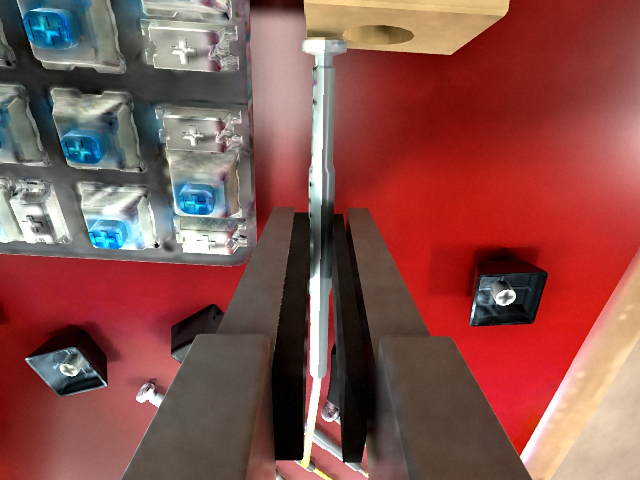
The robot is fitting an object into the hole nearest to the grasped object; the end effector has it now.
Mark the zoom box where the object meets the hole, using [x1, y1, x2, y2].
[180, 0, 470, 290]
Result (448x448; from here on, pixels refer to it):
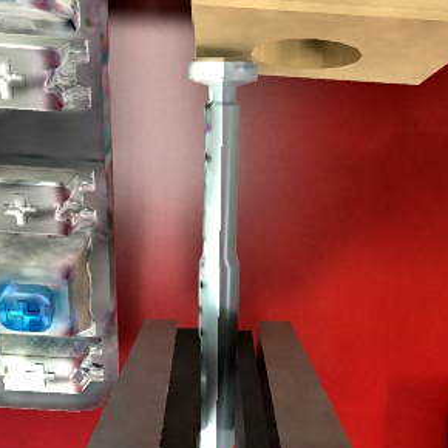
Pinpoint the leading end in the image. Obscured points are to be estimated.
[223, 57]
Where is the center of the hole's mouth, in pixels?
[306, 55]
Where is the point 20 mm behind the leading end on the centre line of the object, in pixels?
[216, 252]
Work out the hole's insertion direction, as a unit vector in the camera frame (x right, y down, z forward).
[0.06, -0.98, -0.20]
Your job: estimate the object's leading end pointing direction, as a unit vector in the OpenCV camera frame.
[0.03, -0.91, -0.40]
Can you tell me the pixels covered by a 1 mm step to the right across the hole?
9.9
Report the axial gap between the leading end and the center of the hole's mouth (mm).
0.7
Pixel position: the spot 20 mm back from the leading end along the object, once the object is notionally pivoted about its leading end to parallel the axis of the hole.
[212, 257]
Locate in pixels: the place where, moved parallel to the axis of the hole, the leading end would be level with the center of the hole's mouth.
[223, 50]
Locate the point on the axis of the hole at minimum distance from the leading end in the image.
[305, 62]
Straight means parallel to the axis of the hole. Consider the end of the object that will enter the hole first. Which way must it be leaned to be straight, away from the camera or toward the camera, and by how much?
Away from the camera, 12°
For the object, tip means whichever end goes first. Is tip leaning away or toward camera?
toward
